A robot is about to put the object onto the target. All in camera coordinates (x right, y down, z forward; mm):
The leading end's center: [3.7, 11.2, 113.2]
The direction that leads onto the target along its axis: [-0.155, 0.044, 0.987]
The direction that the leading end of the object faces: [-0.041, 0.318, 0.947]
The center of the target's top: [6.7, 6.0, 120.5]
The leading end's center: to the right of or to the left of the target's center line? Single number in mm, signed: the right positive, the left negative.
-4.1

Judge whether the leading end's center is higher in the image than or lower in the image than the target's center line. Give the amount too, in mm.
lower, 5.5 mm

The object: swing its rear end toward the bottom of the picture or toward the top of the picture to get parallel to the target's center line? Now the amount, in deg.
down, 16°

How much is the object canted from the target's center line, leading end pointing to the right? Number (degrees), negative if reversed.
6
